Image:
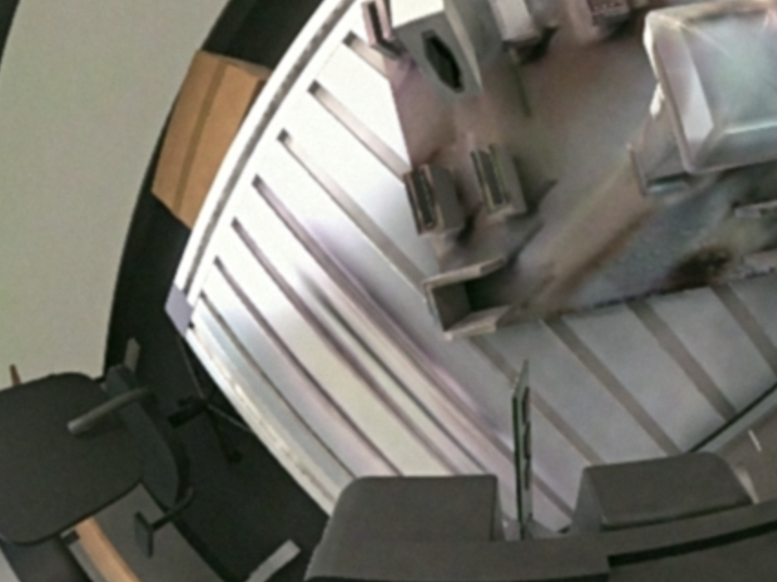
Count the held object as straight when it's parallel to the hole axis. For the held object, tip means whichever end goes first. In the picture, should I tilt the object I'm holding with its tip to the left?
Yes
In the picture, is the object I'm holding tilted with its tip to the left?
No
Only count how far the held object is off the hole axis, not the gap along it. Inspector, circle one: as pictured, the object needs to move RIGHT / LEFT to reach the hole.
Left
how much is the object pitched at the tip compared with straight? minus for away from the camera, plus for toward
+23°
